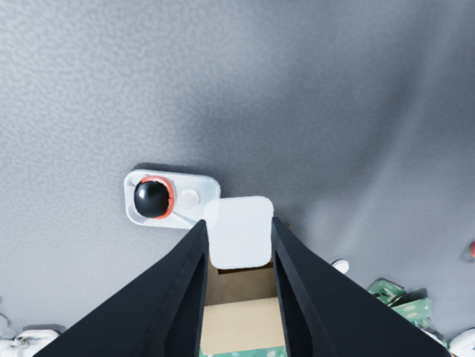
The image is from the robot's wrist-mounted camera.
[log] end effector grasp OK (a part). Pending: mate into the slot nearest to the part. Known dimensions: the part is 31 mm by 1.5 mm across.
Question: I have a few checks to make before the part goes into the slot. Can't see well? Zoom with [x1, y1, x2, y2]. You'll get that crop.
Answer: [190, 160, 330, 300]
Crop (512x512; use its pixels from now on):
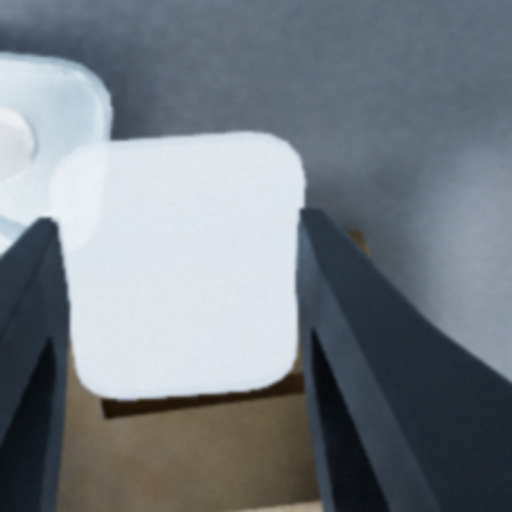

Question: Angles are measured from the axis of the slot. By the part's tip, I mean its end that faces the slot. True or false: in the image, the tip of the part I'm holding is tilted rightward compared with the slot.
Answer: False

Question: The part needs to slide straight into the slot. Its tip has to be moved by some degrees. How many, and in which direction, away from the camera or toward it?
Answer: 8.3 degrees, toward the camera.

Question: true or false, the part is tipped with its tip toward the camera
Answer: false

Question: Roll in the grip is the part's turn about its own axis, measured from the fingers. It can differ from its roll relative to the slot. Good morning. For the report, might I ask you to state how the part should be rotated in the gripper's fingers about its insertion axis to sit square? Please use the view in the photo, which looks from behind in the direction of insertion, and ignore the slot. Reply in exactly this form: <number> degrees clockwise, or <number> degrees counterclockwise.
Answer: 3.1 degrees clockwise

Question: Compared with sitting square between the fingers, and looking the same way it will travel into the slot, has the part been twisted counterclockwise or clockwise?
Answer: counterclockwise

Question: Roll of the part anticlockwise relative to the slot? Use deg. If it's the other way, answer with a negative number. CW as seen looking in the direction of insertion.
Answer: 0.5
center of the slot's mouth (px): (211, 394)
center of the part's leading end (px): (188, 390)
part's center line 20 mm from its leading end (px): (183, 297)
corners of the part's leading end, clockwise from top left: (101, 392), (273, 379), (274, 388), (101, 401)
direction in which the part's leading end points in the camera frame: [0.04, 0.82, 0.57]
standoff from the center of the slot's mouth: 1.5 mm
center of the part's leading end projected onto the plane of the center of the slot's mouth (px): (189, 398)
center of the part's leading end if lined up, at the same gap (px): (210, 387)
